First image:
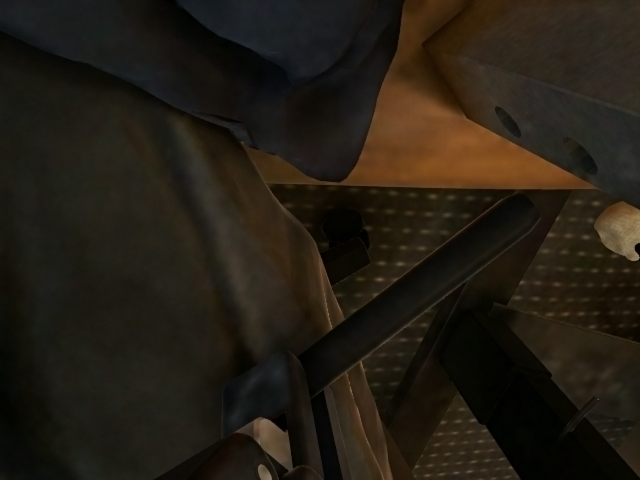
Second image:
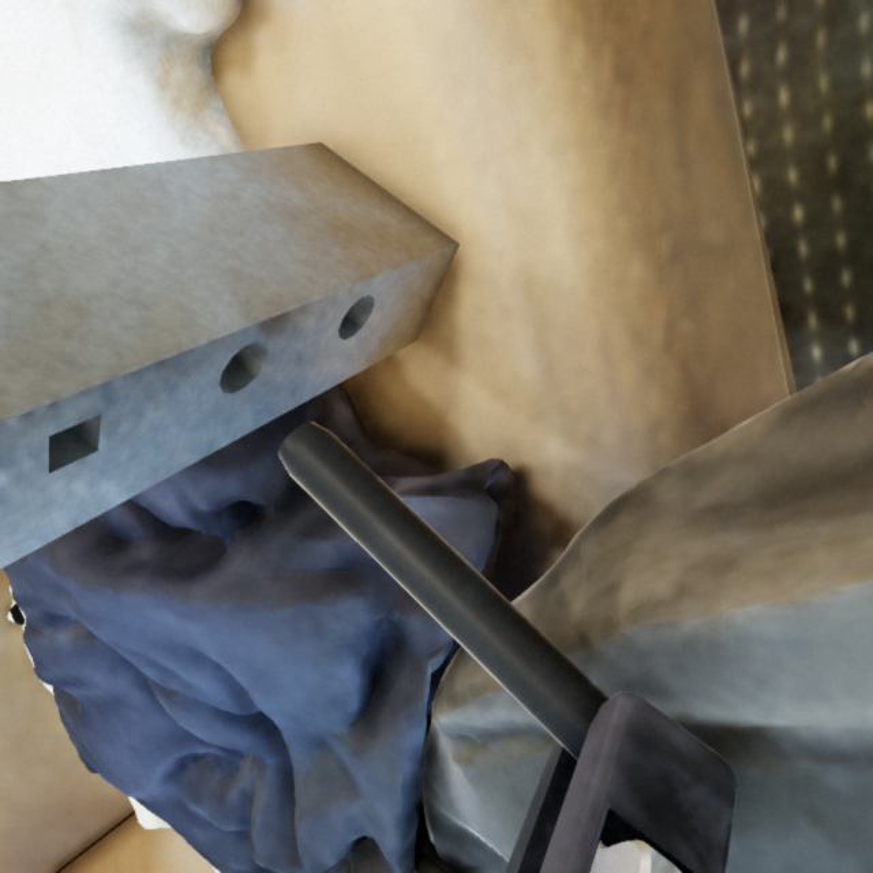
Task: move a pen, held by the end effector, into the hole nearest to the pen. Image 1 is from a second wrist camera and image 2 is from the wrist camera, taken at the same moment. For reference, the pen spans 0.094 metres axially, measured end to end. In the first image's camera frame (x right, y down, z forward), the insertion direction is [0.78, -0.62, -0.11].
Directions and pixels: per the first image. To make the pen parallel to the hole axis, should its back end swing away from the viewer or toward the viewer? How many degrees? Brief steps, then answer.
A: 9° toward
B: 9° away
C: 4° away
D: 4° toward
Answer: Leading end at (528, 205)
50 mm back along its center line: (372, 324)
If it were straight, that would be at (373, 324)
The difference has a component of 1.6 px toward the viewer
At about 0.48 px/mm, that's 1.6 / 0.48 = 3.3 mm
Its back end leans asin(3.3 / 50) = 4° that way, so its leading end points away from the viewer
=> C

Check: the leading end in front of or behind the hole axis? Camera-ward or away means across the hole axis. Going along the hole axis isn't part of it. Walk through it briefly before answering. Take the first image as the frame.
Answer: The first image: leading end at (528, 205), hole at (579, 156)
The second image: leading end at (296, 439), hole at (244, 368)
Let g be the gap along the axis, d the offset away from the first image's camera, and s the offset downward in the first image
s ≈ 2.0 mm
In the first image it looks 16.6 mm out along the axis: 0.95 g + 0.31 d = 16.6
In the second image it looks 4.0 mm across the axis (down is positive): -1.0 d - 0.09 s = 4.0
Solving: g = 18.8 mm, d = -4.2 mm
=> in front

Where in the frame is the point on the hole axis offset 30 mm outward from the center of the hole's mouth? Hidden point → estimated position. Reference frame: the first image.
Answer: (486, 228)

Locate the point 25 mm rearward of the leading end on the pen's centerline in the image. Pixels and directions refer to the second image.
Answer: (390, 531)

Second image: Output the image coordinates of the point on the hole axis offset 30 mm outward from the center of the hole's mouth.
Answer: (357, 462)

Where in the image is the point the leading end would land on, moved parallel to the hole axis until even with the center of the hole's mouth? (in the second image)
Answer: (225, 379)

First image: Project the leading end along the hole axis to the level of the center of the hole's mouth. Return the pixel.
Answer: (589, 158)

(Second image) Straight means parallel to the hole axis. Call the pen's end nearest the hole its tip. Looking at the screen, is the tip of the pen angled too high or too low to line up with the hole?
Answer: Too high
